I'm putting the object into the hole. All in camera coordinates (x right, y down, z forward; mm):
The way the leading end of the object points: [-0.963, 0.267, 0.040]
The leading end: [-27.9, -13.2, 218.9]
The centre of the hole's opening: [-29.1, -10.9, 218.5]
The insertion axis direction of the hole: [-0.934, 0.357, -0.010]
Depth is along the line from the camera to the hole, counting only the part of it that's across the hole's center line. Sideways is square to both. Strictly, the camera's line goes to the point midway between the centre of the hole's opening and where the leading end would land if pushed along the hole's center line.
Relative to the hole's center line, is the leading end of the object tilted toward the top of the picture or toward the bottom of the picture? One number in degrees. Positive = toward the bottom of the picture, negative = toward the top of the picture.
-5

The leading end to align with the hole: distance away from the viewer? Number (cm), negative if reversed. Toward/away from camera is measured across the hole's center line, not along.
-0.1

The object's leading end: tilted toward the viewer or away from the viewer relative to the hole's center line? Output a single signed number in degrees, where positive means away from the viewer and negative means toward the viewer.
3

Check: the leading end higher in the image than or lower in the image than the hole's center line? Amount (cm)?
higher, 0.2 cm
